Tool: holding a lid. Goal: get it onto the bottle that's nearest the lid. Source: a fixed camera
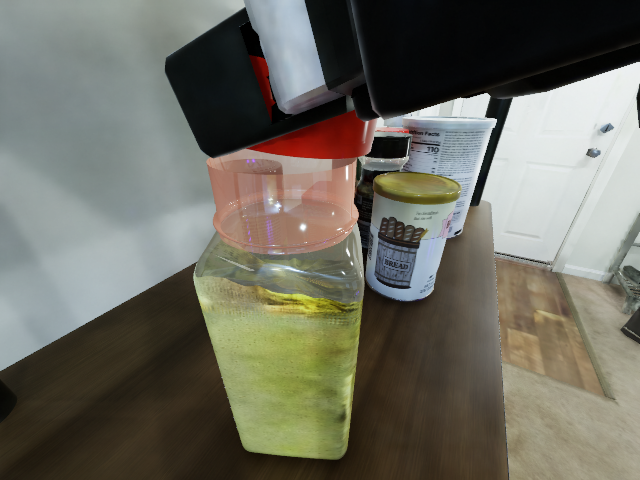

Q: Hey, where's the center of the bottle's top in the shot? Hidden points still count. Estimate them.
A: (287, 208)
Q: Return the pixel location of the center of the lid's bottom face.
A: (290, 136)
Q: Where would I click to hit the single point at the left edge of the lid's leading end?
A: (203, 125)
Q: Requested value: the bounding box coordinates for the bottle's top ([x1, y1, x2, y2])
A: [212, 187, 358, 243]
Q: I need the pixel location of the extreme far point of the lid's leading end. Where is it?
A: (289, 123)
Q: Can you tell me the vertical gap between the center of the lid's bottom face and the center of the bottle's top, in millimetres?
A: 24.4 mm
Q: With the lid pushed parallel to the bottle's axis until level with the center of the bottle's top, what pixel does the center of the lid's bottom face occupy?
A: (293, 204)
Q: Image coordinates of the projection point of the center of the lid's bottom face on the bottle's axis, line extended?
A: (282, 137)
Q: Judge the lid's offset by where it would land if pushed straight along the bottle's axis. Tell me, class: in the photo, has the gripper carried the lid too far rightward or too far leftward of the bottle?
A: It has carried it too far rightward.
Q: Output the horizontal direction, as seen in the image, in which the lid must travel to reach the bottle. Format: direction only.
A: left
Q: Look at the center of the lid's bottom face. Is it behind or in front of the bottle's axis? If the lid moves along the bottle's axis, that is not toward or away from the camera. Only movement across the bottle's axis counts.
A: Behind
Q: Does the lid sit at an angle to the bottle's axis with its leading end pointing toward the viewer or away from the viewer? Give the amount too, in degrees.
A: Away, 4.0°
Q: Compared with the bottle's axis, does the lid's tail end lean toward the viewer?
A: Yes
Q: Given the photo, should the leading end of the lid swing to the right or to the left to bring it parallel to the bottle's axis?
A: Right
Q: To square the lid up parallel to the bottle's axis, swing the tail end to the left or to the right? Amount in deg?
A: Left, 7.8°
